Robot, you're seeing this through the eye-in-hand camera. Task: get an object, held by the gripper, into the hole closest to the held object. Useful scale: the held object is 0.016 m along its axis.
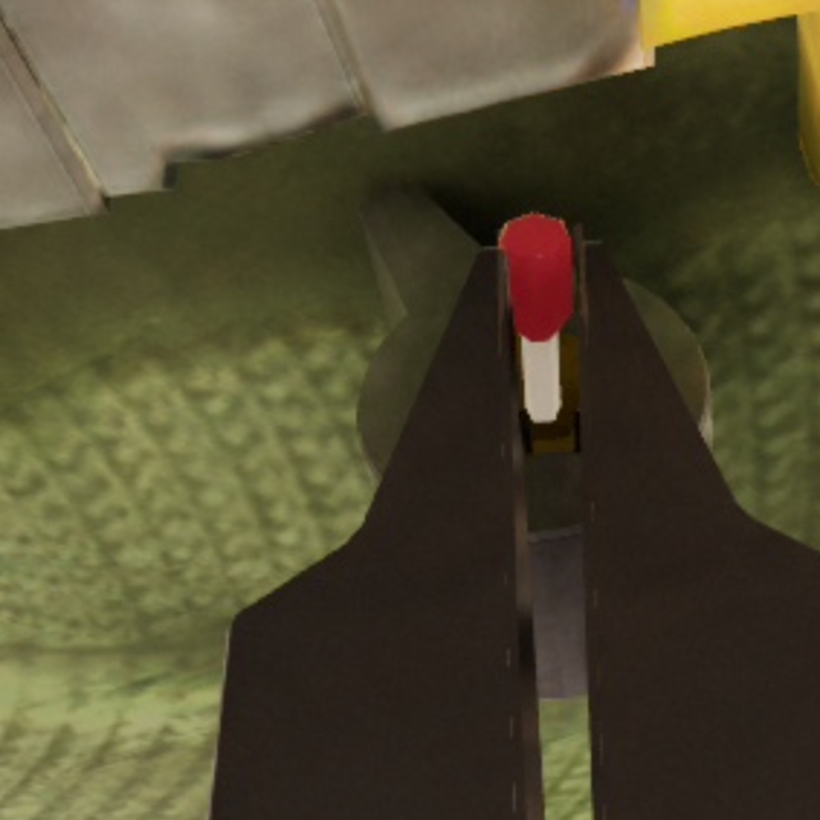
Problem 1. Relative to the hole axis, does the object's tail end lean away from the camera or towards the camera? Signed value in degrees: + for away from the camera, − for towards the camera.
3
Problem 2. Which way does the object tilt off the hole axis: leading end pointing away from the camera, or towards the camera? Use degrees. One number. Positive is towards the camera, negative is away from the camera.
3
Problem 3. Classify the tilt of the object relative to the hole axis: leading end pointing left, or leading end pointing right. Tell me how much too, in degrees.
left, 4°
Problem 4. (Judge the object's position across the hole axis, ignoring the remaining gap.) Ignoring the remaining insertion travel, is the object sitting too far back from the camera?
No.
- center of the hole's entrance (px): [530, 390]
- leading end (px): [542, 413]
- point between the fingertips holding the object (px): [533, 232]
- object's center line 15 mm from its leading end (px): [533, 241]
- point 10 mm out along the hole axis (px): [512, 288]
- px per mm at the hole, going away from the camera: 11.1
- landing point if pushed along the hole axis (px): [544, 427]
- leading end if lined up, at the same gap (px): [527, 376]
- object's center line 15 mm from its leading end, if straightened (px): [515, 252]
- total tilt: 5°
